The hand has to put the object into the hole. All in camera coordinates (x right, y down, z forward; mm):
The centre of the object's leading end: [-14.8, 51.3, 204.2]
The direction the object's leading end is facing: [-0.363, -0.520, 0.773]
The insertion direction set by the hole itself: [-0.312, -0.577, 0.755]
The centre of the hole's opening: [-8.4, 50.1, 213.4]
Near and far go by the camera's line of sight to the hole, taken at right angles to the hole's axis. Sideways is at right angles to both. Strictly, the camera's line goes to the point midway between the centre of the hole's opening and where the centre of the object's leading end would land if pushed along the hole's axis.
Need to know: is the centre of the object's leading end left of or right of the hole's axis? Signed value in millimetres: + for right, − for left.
-7.6
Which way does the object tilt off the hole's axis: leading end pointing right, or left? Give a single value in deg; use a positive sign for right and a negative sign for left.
-4
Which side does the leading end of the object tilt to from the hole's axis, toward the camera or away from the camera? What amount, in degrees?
Away, 3°
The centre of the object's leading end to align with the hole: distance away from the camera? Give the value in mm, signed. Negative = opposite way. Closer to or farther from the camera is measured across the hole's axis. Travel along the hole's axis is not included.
6.2
